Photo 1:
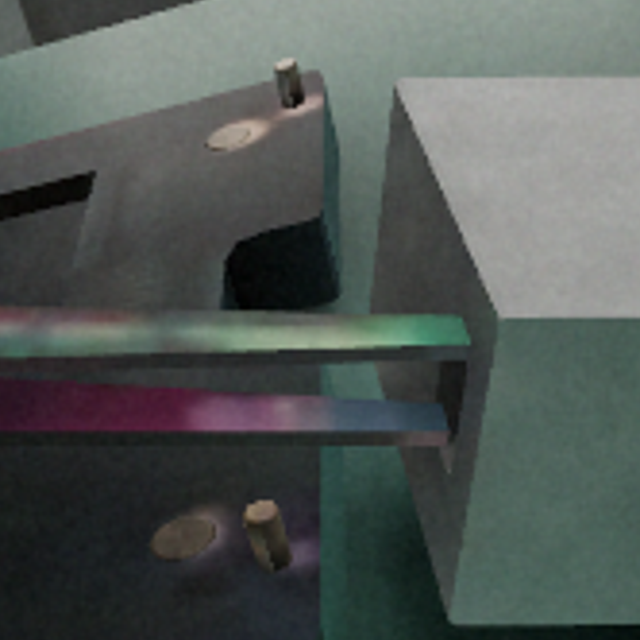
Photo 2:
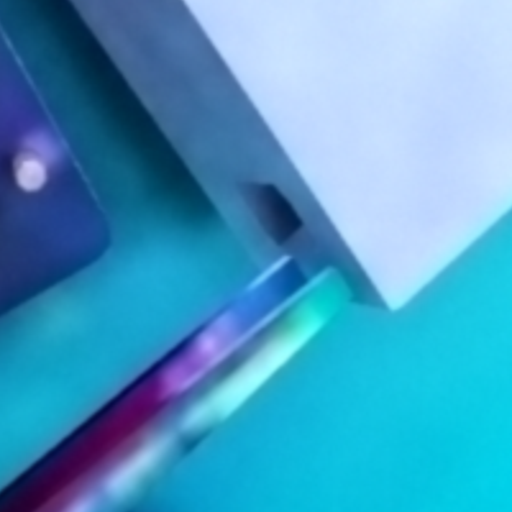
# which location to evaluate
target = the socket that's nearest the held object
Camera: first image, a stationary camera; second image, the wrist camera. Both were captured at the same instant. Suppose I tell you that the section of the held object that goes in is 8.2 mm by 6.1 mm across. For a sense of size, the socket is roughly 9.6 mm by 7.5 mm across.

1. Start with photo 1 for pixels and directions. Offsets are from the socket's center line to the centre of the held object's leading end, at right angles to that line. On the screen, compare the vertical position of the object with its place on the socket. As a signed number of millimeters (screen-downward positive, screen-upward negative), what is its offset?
-1 mm
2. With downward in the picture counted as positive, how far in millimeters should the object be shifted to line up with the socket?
+1 mm
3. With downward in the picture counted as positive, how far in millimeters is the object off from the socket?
-1 mm
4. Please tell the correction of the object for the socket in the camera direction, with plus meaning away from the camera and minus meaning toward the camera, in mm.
+7 mm
